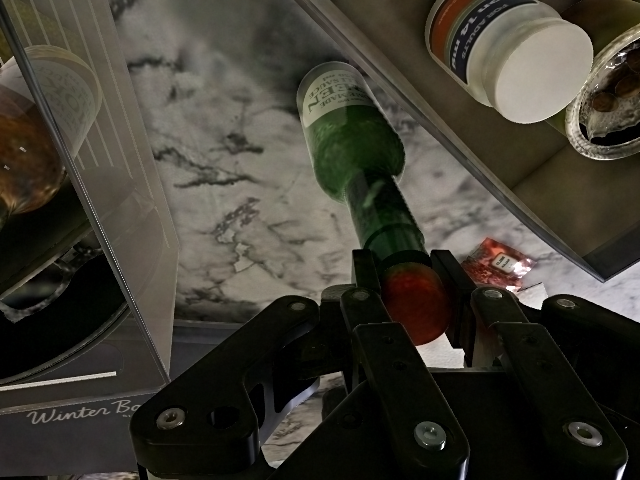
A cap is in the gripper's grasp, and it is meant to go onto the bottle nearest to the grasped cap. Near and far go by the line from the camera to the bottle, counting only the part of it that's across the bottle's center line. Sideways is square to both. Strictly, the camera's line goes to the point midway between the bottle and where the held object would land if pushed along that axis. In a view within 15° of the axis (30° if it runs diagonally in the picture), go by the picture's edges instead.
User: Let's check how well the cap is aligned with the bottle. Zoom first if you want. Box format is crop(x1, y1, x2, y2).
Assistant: crop(320, 200, 470, 350)
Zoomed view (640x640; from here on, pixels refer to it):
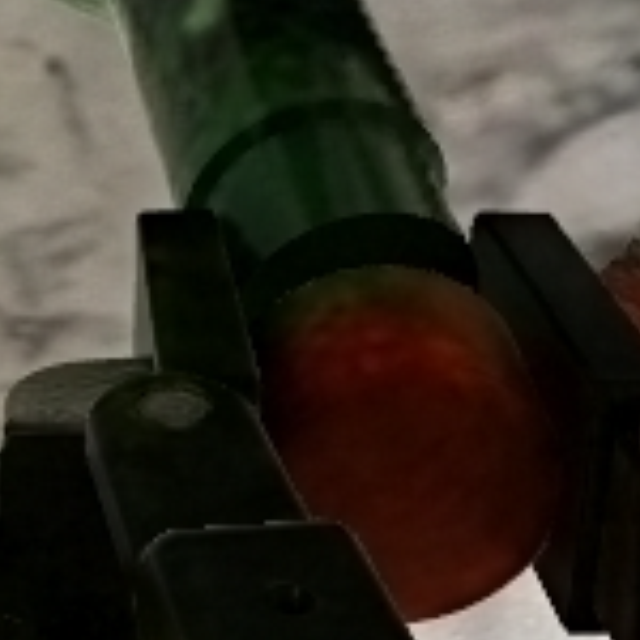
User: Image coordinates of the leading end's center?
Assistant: (369, 393)
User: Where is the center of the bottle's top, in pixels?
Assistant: (356, 308)
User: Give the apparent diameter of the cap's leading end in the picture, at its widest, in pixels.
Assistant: 306
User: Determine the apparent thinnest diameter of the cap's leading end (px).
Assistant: 245
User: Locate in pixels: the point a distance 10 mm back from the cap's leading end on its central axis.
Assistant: (391, 465)
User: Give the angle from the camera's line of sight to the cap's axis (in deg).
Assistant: 37
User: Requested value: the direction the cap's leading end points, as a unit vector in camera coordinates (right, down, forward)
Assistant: [-0.01, -0.48, 0.88]
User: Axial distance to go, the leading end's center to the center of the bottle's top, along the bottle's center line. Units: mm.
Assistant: 9.4 mm
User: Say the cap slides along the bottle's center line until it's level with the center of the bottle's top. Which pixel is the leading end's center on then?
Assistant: (338, 316)
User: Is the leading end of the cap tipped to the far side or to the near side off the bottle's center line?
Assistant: Far side
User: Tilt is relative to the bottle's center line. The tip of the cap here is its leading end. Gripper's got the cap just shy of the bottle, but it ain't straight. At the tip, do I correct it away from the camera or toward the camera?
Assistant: Toward
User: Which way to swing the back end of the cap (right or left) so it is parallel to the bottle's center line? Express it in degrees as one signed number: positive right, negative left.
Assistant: 2
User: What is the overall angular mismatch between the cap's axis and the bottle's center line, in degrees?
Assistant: 14
